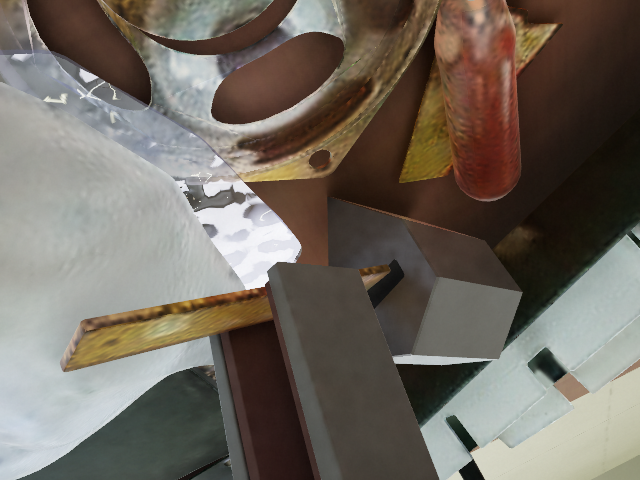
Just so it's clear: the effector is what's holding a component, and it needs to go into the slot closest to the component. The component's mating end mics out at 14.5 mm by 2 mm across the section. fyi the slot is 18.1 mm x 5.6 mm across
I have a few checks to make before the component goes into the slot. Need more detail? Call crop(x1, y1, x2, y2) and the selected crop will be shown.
crop(130, 140, 460, 470)
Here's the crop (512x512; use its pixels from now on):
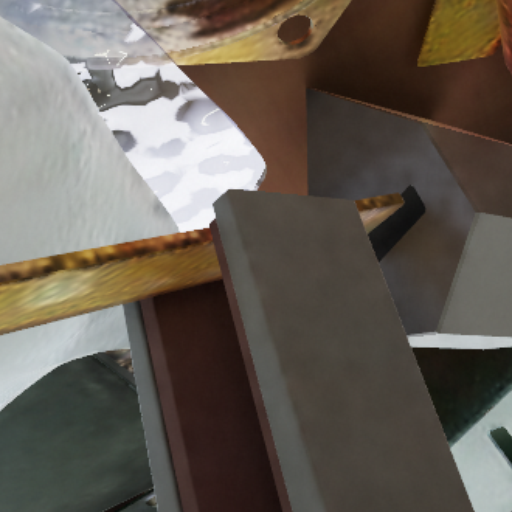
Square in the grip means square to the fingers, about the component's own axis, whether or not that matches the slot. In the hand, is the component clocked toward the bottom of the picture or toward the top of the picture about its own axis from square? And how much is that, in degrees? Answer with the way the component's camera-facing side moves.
up, 1.8 degrees
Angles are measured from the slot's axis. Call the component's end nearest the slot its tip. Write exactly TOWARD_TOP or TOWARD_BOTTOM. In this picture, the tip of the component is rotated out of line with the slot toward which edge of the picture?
TOWARD_TOP
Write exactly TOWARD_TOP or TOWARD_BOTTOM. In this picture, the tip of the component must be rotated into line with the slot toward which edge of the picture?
TOWARD_BOTTOM
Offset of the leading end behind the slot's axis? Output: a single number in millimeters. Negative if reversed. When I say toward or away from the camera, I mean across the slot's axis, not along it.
0.5
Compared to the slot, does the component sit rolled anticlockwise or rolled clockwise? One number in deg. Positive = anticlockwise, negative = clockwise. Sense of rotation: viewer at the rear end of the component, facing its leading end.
-10.3
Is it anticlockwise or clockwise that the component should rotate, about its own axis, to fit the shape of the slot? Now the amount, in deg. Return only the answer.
anticlockwise, 10.3 degrees
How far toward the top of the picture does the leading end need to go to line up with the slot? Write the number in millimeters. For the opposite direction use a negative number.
-2.1
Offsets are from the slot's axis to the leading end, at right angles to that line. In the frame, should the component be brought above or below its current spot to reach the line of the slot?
Below
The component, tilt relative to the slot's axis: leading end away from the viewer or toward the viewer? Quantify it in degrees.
away, 8.8 degrees
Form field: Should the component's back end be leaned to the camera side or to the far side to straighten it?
The back end should be leaned 8.8° to the far side.
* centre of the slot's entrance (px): [384, 234]
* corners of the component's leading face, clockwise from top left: [346, 236], [402, 190], [409, 201], [351, 247]
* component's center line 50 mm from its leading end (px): [106, 280]
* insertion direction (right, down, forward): [0.77, 0.16, 0.62]
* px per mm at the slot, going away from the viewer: 4.5
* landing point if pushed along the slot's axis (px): [383, 220]
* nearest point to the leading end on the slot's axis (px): [377, 233]
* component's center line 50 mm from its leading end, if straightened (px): [80, 172]
